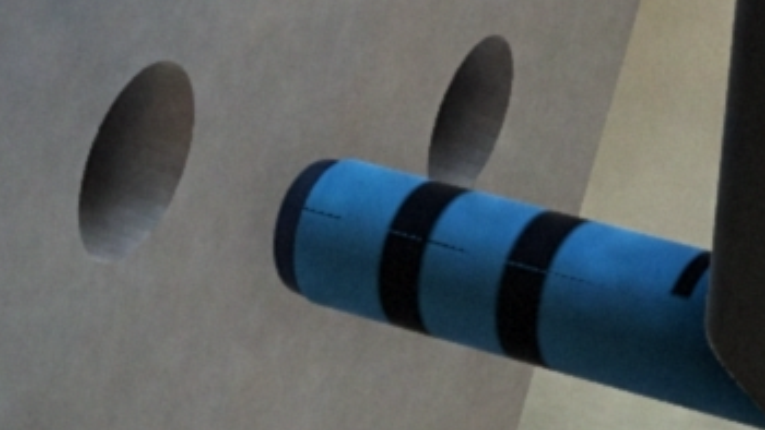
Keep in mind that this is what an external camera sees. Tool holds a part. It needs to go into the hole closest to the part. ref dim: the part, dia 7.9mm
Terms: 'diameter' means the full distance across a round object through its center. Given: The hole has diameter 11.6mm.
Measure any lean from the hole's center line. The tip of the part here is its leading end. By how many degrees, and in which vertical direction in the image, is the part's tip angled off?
5° down
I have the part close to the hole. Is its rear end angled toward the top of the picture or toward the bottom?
Top
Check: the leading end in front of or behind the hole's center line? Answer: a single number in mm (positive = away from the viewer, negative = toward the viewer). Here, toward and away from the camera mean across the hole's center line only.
-0.3
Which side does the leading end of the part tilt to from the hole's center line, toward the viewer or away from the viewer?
away
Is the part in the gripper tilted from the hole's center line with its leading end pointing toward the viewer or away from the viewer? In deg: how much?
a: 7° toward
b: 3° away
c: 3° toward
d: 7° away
d
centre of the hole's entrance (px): (137, 162)
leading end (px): (307, 224)
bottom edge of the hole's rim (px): (100, 262)
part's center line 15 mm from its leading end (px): (552, 290)
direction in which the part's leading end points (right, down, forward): [-0.83, -0.22, 0.51]
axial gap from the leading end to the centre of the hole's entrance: 10.8 mm
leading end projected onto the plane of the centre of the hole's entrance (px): (135, 160)
